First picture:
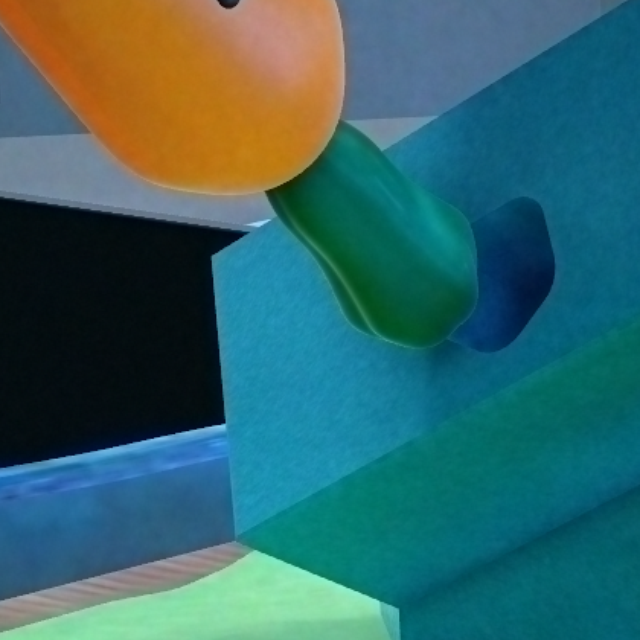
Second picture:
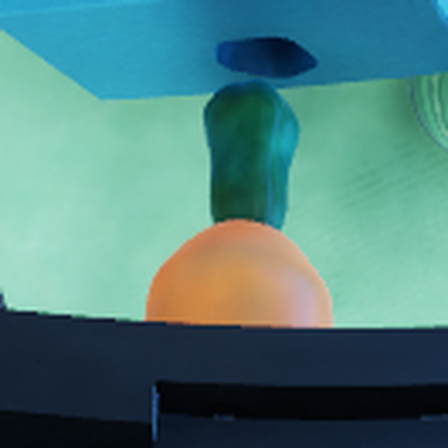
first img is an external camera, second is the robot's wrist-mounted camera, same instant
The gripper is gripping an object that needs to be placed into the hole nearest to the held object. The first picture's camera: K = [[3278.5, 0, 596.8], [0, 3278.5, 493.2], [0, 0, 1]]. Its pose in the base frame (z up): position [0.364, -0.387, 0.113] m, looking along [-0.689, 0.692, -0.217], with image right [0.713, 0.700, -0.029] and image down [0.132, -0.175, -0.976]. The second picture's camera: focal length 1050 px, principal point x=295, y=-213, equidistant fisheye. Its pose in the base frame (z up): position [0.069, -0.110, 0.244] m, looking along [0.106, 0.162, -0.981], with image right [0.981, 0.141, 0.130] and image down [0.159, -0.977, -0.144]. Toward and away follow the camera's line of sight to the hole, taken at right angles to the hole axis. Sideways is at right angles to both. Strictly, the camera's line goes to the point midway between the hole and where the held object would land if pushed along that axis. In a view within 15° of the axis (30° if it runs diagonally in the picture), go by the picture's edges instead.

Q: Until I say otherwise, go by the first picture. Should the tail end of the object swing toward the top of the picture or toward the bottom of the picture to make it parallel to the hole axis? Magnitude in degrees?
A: down, 17°
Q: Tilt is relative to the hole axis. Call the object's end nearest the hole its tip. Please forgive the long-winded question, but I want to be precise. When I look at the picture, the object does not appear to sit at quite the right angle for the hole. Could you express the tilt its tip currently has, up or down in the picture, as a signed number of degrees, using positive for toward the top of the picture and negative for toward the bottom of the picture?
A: -17°
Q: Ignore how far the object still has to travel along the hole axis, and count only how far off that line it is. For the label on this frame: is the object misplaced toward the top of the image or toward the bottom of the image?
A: Bottom
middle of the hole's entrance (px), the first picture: x=495, y=275
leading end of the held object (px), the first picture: x=443, y=313
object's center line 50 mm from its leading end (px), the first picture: x=186, y=20
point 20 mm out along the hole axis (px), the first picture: x=378, y=212
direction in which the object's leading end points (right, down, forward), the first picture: [0.51, 0.58, 0.63]
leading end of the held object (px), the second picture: x=251, y=93
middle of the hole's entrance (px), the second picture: x=266, y=57
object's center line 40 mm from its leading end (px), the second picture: x=241, y=287
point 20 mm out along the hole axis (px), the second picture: x=257, y=164
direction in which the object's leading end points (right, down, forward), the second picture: [0.01, -0.57, 0.82]
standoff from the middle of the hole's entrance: 0.005 m
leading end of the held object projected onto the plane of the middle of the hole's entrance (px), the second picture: x=253, y=70
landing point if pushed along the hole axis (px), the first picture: x=471, y=327
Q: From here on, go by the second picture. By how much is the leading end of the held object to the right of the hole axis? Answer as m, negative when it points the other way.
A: -0.002
